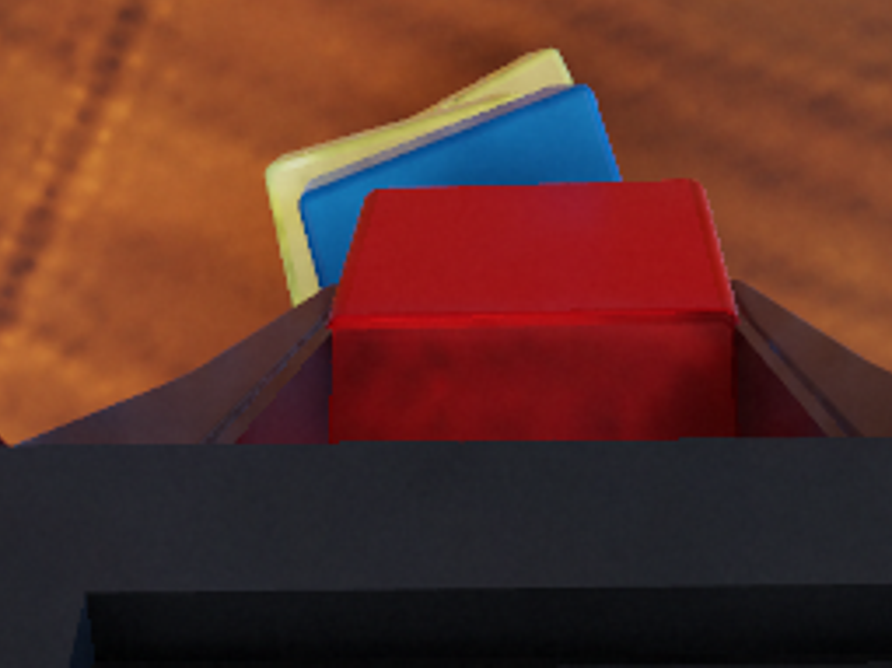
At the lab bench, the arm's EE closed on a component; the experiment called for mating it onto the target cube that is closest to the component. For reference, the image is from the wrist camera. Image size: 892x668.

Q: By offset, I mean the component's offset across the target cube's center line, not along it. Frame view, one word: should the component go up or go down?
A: up
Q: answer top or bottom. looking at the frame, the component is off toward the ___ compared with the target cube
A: bottom
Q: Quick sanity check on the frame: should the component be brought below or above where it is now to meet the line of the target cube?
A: Above
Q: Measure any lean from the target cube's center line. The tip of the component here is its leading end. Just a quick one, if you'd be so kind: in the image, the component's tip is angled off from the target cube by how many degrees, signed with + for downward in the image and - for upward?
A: -15.2°
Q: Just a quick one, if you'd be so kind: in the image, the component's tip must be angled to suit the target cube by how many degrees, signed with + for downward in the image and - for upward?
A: +15.2°
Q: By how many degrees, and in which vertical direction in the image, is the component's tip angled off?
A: 15.2° up
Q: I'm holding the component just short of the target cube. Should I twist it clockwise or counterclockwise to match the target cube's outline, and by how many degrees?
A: Counterclockwise, 18.5 degrees.
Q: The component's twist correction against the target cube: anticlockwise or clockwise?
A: The twist correction is anticlockwise.
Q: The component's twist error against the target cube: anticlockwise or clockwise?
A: The twist error is clockwise.
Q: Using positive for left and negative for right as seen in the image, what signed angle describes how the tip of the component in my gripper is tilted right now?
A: -5.2°
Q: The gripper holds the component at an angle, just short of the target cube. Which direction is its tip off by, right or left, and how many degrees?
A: Right, 5.2 degrees
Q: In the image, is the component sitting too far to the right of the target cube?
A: Yes
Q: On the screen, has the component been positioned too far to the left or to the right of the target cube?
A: It has been positioned too far to the right.
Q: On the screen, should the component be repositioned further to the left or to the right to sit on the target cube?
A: It should be repositioned further to the left.
